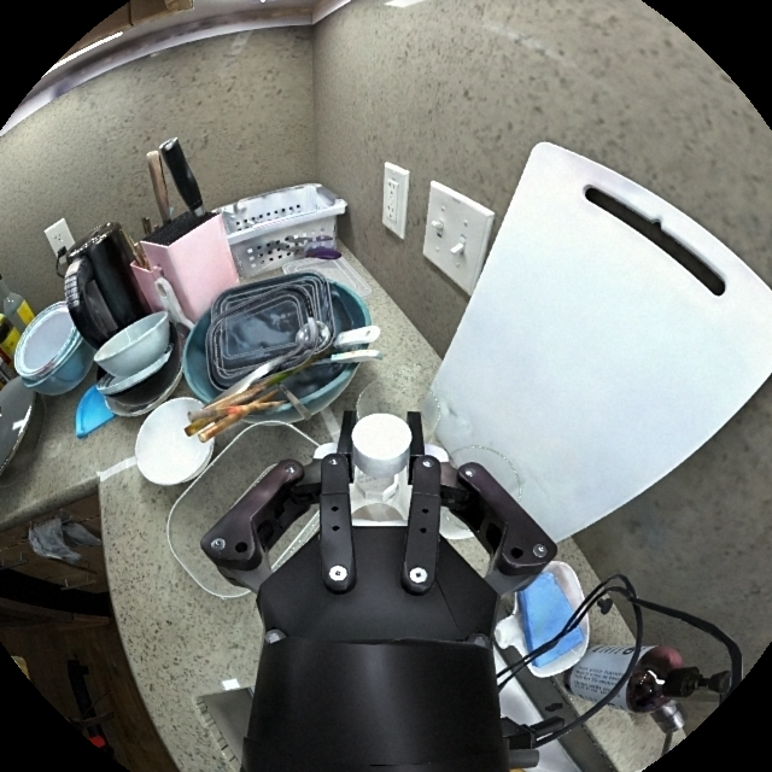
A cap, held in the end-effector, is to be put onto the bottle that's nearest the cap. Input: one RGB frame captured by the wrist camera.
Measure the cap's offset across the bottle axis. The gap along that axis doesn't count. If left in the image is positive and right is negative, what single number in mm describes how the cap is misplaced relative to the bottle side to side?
-1.8 mm
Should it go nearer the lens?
Yes
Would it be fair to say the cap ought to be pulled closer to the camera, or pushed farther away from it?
pulled
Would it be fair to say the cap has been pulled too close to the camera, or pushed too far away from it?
pushed
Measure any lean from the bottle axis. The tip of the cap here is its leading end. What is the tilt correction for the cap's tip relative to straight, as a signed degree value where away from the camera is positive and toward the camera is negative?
+10.6°
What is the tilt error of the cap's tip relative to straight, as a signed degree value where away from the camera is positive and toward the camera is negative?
-10.6°
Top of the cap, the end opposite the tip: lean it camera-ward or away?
Camera-ward
